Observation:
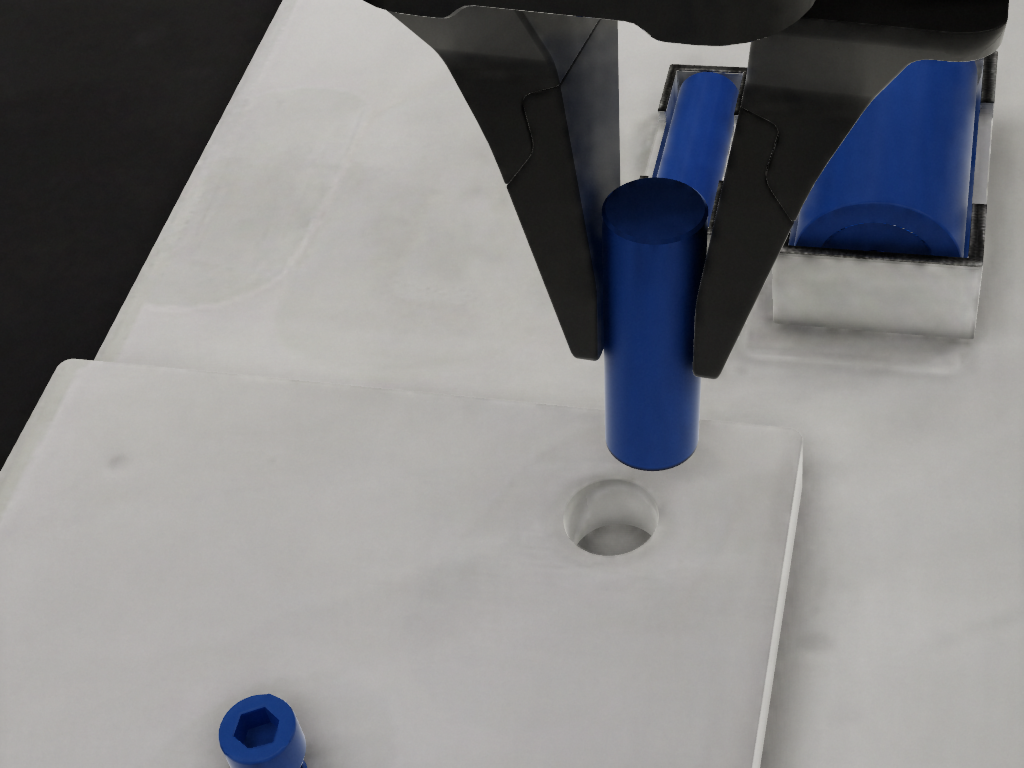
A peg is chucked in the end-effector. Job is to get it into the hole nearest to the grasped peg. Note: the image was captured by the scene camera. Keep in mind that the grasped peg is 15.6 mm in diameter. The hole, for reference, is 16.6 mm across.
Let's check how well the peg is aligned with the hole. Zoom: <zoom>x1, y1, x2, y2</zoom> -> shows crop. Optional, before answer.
<zoom>474, 110, 1024, 660</zoom>
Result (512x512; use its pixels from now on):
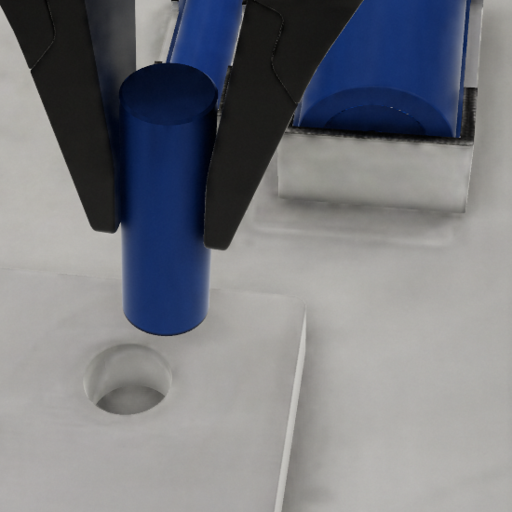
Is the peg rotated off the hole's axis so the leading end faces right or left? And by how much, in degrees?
Left, 4°
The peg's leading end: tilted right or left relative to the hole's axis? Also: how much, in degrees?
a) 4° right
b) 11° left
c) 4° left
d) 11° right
c
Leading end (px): (165, 306)
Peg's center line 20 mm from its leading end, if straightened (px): (158, 231)
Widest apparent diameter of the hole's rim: 88 px
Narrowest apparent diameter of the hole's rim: 70 px
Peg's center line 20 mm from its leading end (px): (166, 225)
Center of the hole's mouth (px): (127, 378)
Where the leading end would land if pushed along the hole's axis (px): (172, 377)
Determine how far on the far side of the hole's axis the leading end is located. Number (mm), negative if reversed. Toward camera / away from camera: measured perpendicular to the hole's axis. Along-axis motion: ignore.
-0.9
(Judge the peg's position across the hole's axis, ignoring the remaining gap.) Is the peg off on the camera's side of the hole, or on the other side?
the camera's side
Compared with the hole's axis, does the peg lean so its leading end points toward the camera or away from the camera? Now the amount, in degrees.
Toward, 4°
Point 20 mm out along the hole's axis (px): (118, 311)
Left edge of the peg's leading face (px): (122, 308)
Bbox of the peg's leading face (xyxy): [122, 275, 208, 338]
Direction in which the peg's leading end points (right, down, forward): [0.05, 0.71, 0.70]
